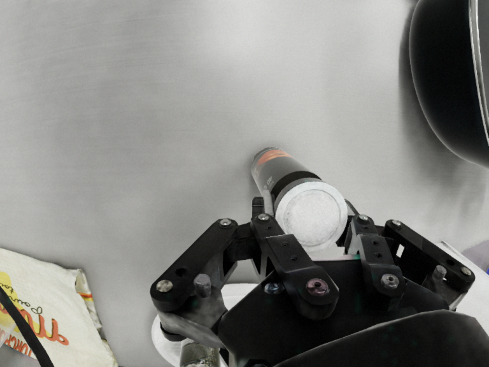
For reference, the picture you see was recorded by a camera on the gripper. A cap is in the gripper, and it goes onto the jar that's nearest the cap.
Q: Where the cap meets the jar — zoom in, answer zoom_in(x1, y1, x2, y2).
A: zoom_in(220, 130, 350, 260)
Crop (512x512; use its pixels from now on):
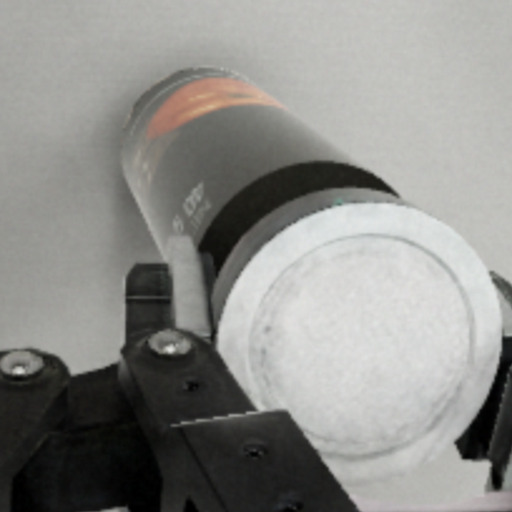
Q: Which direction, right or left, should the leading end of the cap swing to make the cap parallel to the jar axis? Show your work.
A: Leading end at (343, 324)
10 mm back along its center line: (359, 345)
If it were straight, that would be at (366, 354)
The difference has a component of 7.9 px left
At about 6.77 px/mm, that's 7.9 / 6.77 = 1.2 mm
Its tail end leans asin(1.2 / 10) = 7° that way, so its leading end points right
So: left
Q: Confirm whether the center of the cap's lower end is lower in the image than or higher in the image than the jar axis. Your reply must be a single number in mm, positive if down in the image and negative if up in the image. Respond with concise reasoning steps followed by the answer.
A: Leading end at (343, 324), jar at (310, 281)
Gap along the axis ≈ 17.9 mm
Pushed straight on, it lands at (307, 279)
Its miss has a component of 1.8 px up in the image
Scale that way ≈ 5.74 px/mm
Offset = 1.8 / 5.74 = 0.3 mm
So: -0.3
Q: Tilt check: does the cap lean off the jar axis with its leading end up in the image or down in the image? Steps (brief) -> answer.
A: Leading end at (343, 324)
10 mm back along its center line: (359, 345)
If it were straight, that would be at (366, 354)
The difference has a component of 9.1 px up in the image
At about 6.61 px/mm, that's 9.1 / 6.61 = 1.4 mm
Its tail end leans asin(1.4 / 10) = 8° that way, so its leading end points down in the image
So: down
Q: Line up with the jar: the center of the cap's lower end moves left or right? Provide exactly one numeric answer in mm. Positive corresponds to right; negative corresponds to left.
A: 0.5
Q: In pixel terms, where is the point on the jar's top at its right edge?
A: (423, 275)
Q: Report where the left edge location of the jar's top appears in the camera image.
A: (188, 286)
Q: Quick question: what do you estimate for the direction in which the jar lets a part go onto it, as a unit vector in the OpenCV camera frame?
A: [-0.10, -0.31, 0.95]
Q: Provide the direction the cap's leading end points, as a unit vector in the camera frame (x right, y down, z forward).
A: [0.02, -0.17, 0.98]
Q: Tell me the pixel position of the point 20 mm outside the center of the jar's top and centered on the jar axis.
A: (351, 332)
